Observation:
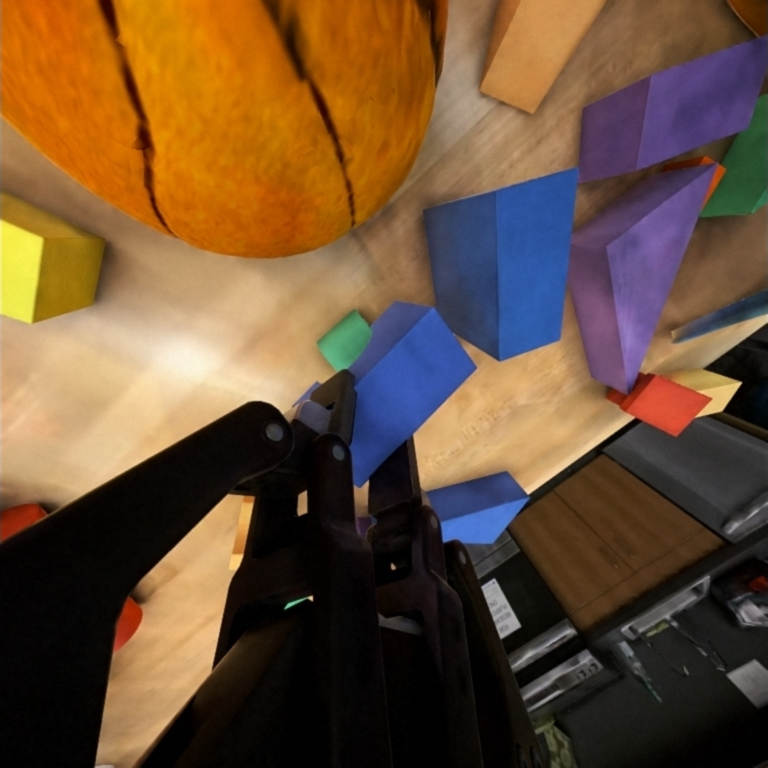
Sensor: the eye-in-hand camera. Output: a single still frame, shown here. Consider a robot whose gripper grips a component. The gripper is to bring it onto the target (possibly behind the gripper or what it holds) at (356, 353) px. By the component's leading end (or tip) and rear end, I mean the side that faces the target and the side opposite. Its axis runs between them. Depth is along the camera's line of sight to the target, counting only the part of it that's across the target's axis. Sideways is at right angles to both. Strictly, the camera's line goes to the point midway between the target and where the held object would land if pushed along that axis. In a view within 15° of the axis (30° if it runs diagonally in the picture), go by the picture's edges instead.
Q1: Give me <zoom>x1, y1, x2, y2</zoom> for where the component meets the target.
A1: <zoom>240, 280, 460, 500</zoom>
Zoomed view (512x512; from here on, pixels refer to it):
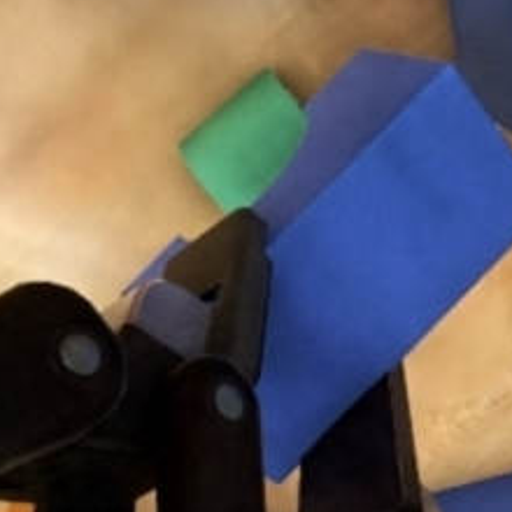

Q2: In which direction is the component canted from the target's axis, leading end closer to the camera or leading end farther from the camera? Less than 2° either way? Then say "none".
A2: Farther

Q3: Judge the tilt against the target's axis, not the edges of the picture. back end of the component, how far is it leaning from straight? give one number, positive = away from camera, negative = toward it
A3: -4°

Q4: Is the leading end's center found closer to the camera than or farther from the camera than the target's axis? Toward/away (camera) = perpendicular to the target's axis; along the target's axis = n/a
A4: Closer

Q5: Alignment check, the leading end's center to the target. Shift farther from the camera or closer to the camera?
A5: Farther

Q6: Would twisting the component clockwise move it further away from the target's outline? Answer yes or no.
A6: No

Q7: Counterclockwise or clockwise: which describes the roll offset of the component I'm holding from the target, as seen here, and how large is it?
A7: Counterclockwise, 2°.

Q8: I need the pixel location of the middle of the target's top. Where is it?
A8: x=271, y=171

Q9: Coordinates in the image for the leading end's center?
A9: x=295, y=223

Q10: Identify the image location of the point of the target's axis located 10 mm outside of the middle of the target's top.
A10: x=277, y=184

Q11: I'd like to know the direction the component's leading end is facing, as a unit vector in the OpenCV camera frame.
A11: [-0.35, -0.34, 0.87]

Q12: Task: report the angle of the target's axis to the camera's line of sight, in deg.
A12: 23

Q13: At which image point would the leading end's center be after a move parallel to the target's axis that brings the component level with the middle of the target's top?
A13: x=269, y=165
